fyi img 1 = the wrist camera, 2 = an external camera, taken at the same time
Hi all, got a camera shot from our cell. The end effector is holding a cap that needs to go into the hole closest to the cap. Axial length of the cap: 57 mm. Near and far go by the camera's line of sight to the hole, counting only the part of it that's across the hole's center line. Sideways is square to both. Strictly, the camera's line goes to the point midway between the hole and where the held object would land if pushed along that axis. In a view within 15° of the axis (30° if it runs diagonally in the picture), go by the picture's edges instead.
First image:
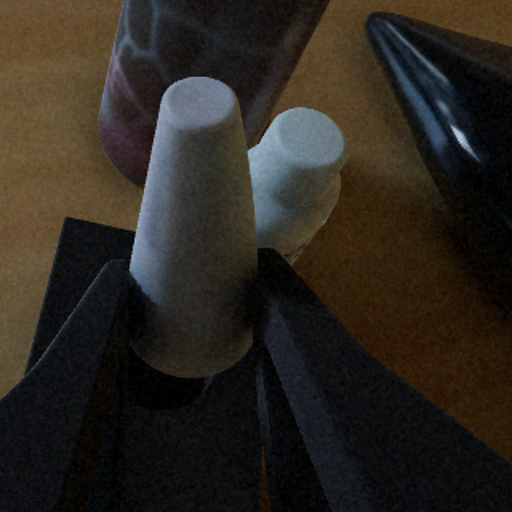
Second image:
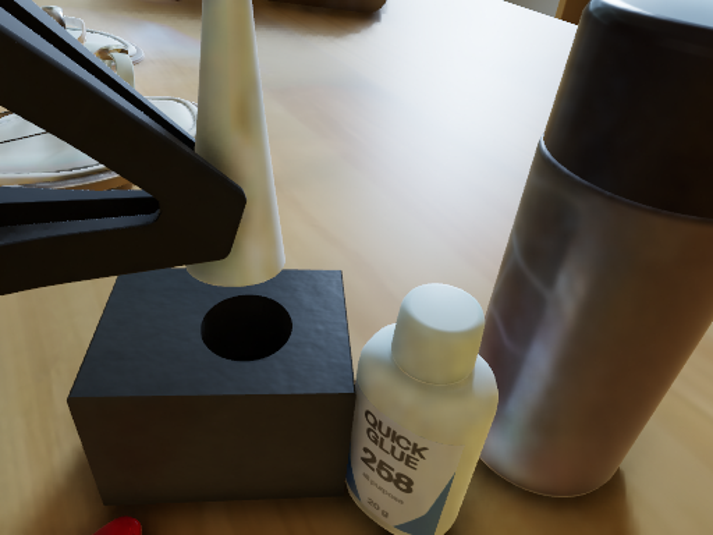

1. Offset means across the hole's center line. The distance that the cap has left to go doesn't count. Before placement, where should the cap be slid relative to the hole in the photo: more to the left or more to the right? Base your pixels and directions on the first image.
It should be slid more to the left.
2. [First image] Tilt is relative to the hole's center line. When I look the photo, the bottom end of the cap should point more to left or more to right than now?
left
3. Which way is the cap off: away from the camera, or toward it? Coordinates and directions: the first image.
toward
